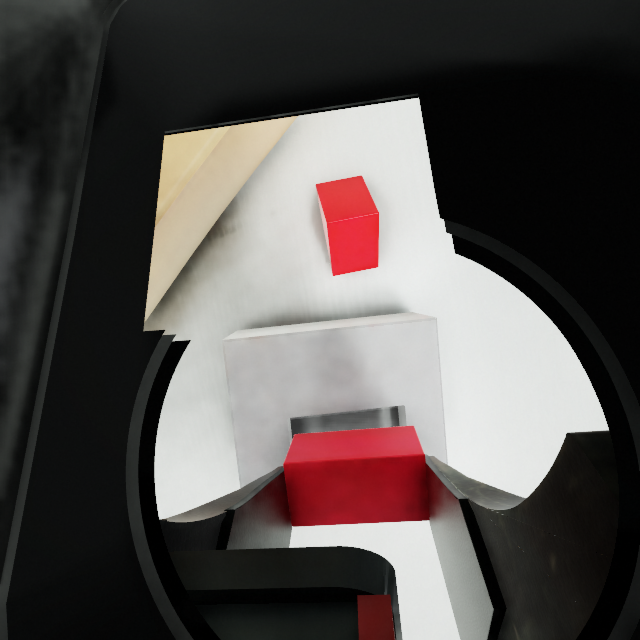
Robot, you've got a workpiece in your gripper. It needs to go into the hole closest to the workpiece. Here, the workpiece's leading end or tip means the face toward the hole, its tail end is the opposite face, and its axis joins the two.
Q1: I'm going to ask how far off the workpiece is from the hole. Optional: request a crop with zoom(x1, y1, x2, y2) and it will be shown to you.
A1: zoom(230, 350, 450, 570)
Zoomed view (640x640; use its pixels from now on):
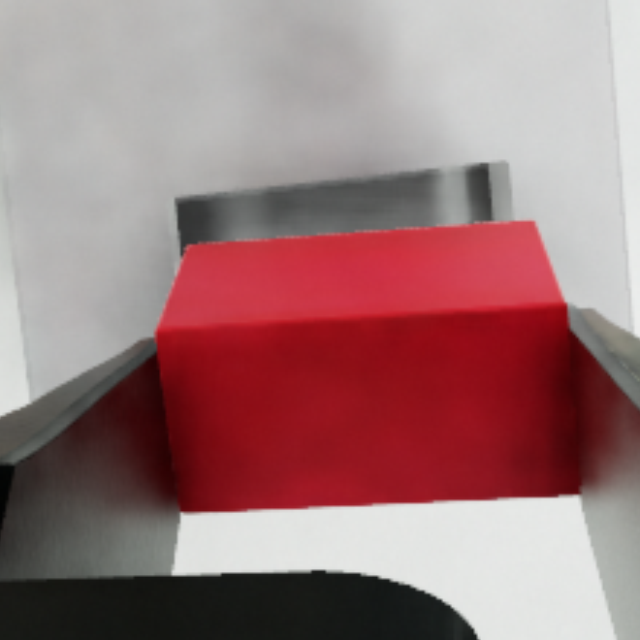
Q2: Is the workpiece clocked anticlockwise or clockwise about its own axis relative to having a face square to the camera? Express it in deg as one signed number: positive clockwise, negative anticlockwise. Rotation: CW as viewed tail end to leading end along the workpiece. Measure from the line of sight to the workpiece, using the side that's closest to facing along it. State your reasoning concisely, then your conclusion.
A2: Across its leading end, its midline runs from (196, 323) to (543, 300)
Square to the camera, that would run from (195, 307) to (544, 317)
So it's rolled about 6° anticlockwise
=> -6
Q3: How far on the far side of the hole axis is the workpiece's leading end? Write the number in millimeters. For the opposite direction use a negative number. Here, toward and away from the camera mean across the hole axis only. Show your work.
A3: Leading end at (367, 312), hole at (347, 266)
Gap along the axis ≈ 12.1 mm
Pushed straight in, it lands at (356, 277)
Its miss has a component of 13.6 px further from the camera
Scale that way ≈ 6.24 px/mm
Offset = 13.6 / 6.24 = 2.2 mm
=> 2.2
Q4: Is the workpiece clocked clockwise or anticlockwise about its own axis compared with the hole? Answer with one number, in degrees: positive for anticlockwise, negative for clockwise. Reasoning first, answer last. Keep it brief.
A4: Across its leading end, its midline runs from (196, 323) to (543, 300)
Matched to the hole, that would run from (196, 321) to (543, 303)
So it's rolled about 1° anticlockwise
=> 1
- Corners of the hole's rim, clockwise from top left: (166, 198), (509, 160), (523, 333), (185, 372)
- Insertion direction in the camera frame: [-0.04, -0.08, 1.00]
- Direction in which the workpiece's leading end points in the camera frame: [0.09, -0.13, 0.99]
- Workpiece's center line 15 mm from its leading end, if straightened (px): (382, 363)
